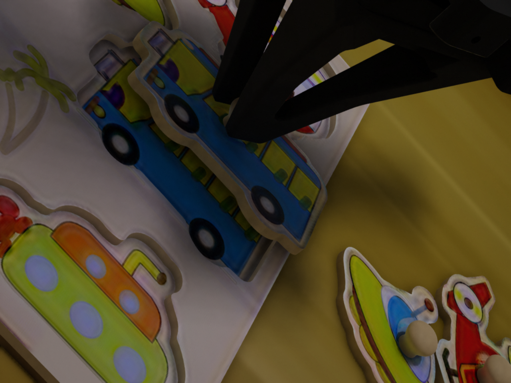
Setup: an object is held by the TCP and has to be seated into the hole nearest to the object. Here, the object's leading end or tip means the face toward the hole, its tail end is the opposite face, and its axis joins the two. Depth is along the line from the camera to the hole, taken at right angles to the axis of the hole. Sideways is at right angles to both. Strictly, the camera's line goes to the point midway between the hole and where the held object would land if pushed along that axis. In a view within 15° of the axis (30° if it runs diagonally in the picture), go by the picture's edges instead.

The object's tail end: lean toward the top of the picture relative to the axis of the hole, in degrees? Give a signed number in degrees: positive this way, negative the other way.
2
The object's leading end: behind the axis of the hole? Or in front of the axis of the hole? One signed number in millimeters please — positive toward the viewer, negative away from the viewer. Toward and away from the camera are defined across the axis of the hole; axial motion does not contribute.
-15
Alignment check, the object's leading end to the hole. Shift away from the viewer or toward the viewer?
toward
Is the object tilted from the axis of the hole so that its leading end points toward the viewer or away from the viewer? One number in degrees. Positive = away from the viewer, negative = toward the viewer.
-6
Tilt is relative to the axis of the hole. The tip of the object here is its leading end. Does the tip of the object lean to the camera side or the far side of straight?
It leans to the camera side, by 6°.
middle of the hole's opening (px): [182, 149]
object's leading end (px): [222, 134]
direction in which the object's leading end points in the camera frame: [-0.69, 0.55, 0.47]
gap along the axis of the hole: 4 mm
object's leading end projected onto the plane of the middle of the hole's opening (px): [213, 141]
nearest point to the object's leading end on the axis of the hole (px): [192, 142]
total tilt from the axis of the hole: 7°
